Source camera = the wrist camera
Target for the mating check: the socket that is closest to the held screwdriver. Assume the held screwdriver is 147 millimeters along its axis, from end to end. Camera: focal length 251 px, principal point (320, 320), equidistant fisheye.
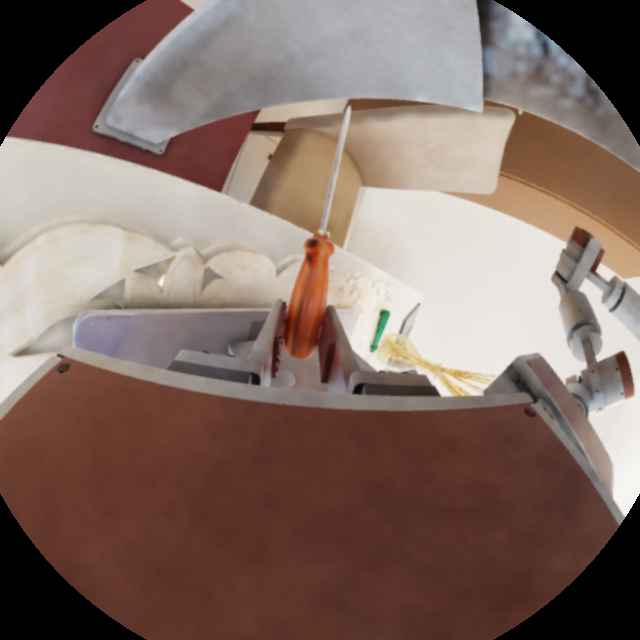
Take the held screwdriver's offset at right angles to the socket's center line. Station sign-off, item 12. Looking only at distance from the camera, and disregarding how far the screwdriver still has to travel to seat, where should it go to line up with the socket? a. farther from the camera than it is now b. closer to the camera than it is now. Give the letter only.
b

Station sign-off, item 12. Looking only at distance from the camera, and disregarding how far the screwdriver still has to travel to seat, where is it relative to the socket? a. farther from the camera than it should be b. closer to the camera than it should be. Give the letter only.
a

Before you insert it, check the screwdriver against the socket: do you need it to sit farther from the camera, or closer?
Closer

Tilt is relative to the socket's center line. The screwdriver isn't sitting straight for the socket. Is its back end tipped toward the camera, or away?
Away

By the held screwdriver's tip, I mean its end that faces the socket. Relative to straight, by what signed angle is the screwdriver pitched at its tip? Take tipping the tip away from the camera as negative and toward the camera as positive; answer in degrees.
+9°

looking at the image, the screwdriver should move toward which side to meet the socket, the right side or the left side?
the left side
